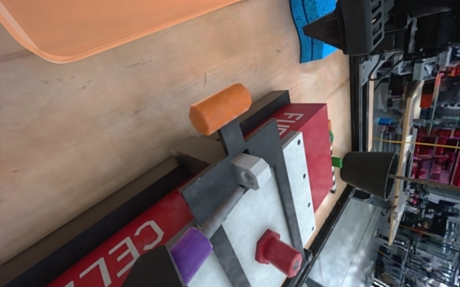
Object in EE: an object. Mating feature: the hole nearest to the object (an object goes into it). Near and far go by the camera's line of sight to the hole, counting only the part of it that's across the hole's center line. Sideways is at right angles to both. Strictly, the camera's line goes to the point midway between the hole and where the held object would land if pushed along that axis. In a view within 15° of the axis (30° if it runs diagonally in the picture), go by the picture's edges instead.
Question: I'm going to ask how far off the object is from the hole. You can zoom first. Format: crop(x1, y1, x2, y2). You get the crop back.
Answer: crop(180, 140, 280, 240)
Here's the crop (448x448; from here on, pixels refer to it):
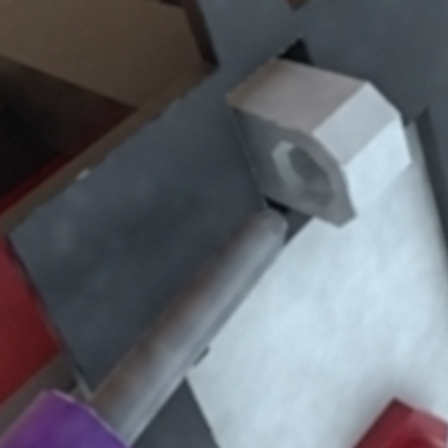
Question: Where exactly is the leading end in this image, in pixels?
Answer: (277, 217)
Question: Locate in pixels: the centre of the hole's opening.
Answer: (303, 174)
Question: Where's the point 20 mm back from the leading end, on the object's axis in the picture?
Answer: (180, 334)
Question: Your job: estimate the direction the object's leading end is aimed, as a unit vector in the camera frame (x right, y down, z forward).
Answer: [0.58, -0.51, 0.64]
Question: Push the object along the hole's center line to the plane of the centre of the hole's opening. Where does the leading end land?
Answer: (314, 182)
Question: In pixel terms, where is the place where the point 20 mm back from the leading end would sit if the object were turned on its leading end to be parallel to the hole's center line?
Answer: (161, 326)
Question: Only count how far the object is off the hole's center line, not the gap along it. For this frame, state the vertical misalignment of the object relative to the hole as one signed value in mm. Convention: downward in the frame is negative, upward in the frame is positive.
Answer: -1.7 mm
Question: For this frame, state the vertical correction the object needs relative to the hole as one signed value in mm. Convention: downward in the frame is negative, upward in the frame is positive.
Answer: +1.7 mm
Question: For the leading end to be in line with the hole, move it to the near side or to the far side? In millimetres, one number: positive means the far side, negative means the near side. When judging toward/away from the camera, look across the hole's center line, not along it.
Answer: 0.7
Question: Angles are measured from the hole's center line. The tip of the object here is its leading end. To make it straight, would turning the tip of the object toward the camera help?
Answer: Yes
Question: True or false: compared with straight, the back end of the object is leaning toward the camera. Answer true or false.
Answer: true
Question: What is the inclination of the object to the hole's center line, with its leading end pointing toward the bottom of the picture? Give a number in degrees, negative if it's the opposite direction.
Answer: -6
